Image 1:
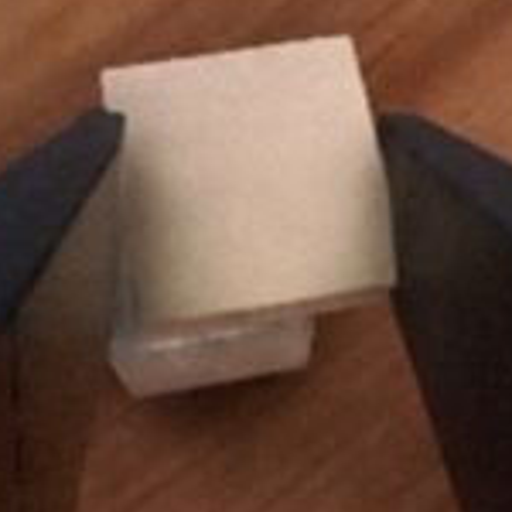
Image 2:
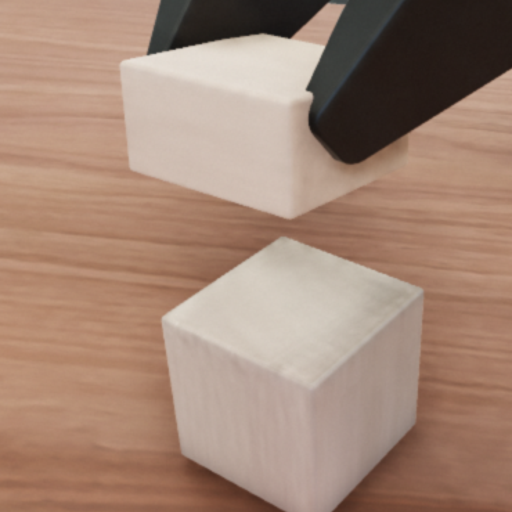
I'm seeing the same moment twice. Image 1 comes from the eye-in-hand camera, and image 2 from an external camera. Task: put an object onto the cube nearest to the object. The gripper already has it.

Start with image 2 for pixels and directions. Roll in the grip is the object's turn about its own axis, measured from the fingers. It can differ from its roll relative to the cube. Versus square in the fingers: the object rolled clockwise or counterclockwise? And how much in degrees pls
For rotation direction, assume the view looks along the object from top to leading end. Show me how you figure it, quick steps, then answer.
Across its leading end, its midline runs from (198, 147) to (355, 191)
Square in the fingers, that would run from (211, 144) to (342, 196)
So it's rolled about 10° counterclockwise
Final answer: Counterclockwise, 10°
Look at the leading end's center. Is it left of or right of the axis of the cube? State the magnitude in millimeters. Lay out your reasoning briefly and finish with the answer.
Leading end at (273, 168), cube at (296, 301)
Gap along the axis ≈ 19.3 mm
Pushed straight on, it lands at (279, 278)
Its miss has a component of 15.3 px left
Scale that way ≈ 6.53 px/mm
Offset = 15.3 / 6.53 = 2.3 mm
Final answer: Left, 2.3 mm
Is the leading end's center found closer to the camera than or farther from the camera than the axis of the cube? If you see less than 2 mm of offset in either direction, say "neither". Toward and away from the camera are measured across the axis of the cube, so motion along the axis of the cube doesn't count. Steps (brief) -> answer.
Image 2: leading end at (273, 168), cube at (296, 301)
Image 1: leading end at (239, 204), cube at (194, 237)
Let g be the gap along the axis, d the offset away from image 2's camera, and s the offset to the right in image 2
s ≈ -2.3 mm
In image 2 it looks 19.3 mm out along the axis: 0.81 g + 0.58 d + 0.01 s = 19.3
In image 1 it looks 3.2 mm out along the axis: 0.31 g - 0.7 d - 0.64 s = 3.2
Solving: g = 19.5 mm, d = 6.1 mm
Final answer: Farther
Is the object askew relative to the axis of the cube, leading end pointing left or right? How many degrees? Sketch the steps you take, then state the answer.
Leading end at (273, 168)
10 mm back along its center line: (272, 100)
If it were straight, that would be at (269, 104)
The difference has a component of 3.1 px right
At about 7.26 px/mm, that's 3.1 / 7.26 = 0.4 mm
Its top leans asin(0.4 / 10) = 2° that way, so its leading end points left
Final answer: Left, 2°
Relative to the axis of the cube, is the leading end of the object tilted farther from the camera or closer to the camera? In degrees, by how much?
Closer, 8°
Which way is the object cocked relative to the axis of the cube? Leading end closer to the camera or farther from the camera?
Closer
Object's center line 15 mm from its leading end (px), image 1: (250, 172)
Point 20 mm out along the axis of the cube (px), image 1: (187, 186)
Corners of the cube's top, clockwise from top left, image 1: (83, 159), (274, 127), (318, 325), (105, 360)
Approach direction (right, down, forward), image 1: [0.07, 0.50, 0.86]
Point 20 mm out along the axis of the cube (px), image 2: (290, 184)
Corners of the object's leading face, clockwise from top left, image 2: (126, 171), (259, 127), (409, 166), (290, 222)
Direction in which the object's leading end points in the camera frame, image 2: [-0.06, 0.88, 0.46]
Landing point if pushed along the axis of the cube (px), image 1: (240, 252)
